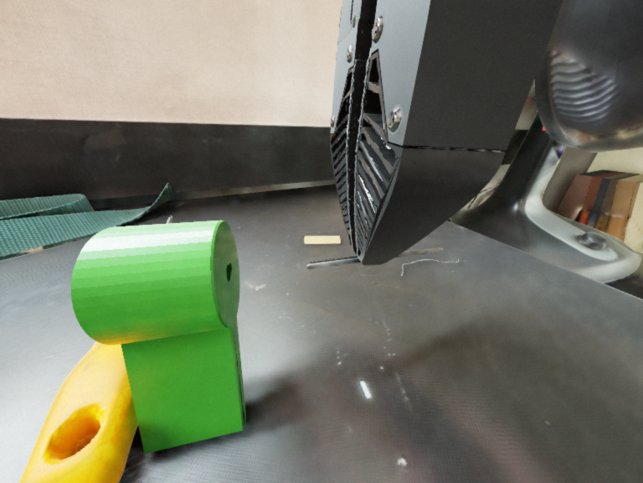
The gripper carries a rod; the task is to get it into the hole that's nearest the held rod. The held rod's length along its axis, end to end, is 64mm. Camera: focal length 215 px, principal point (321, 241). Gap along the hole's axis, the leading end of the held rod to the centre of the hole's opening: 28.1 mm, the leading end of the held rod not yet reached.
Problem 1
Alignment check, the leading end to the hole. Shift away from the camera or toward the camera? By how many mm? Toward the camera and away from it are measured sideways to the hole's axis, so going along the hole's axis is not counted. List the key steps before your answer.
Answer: Leading end at (306, 265), hole at (229, 272)
Gap along the axis ≈ 28.1 mm
Pushed straight in, it lands at (237, 273)
Its miss has a component of 7.5 px away from the camera
Scale that way ≈ 0.6 px/mm
Offset = 7.5 / 0.6 = 12.5 mm
Answer: toward, 12.5 mm

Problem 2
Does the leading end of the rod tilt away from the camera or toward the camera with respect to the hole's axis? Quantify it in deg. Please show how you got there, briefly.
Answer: If it were straight, the rod would be seen about 96° from end-on
It's seen about 95° from end-on
Its back end leans 96 - 95 = 1° toward the camera, so its leading end points away from the camera
Answer: away, 1°
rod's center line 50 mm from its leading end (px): (413, 251)
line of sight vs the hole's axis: 77°
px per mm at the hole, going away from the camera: 0.7
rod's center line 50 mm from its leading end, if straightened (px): (412, 254)
